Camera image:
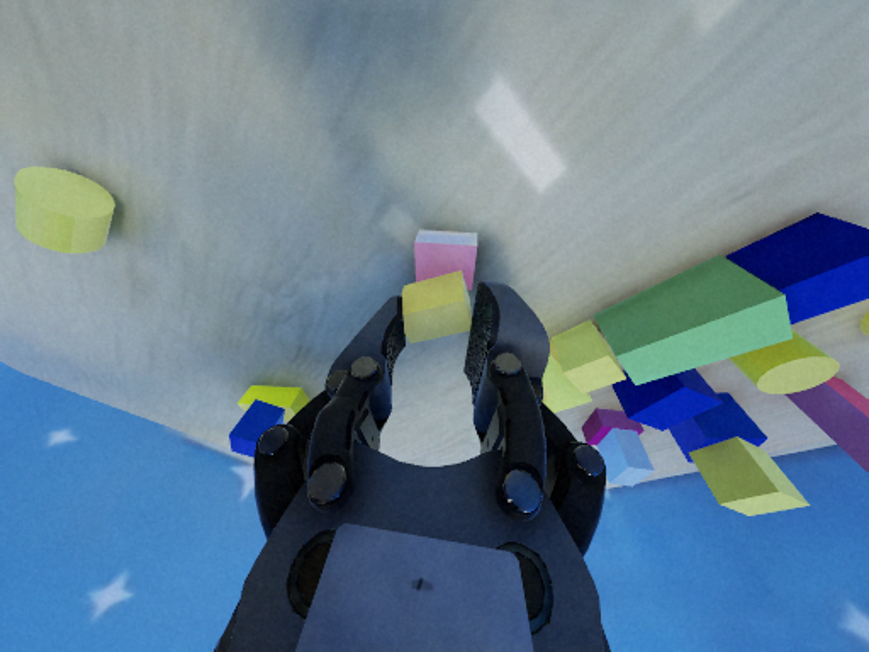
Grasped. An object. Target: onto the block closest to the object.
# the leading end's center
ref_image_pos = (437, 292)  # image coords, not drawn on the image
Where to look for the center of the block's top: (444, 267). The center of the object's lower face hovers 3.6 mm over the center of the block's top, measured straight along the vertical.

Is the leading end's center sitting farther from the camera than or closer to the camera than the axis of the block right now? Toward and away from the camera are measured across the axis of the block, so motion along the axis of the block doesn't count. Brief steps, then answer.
Leading end at (437, 292), block at (444, 267)
Gap along the axis ≈ 3.6 mm
Pushed straight on, it lands at (437, 288)
Its miss has a component of 22.1 px farther from the camera
Scale that way ≈ 1.72 px/mm
Offset = 22.1 / 1.72 = 12.8 mm
Answer: farther
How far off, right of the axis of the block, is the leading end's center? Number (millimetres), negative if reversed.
-1.3
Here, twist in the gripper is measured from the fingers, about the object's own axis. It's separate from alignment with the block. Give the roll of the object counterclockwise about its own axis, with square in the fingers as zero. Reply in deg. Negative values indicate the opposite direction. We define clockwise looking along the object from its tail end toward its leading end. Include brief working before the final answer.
Across its leading end, its midline runs from (409, 299) to (465, 284)
Square in the fingers, that would run from (407, 291) to (466, 293)
So it's rolled about 19° counterclockwise
Answer: 19
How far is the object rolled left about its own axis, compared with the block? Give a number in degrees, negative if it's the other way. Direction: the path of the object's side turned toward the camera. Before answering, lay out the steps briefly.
Across its leading end, its midline runs from (409, 299) to (465, 284)
Matched to the block, that would run from (407, 290) to (466, 293)
So it's rolled about 19° left
Answer: 19
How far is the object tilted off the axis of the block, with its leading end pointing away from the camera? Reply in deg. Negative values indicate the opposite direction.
2
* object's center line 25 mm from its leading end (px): (434, 322)
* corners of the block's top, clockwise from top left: (414, 241), (477, 245), (472, 289), (415, 285)
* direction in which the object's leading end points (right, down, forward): [0.04, -0.63, 0.77]
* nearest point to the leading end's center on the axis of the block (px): (443, 270)
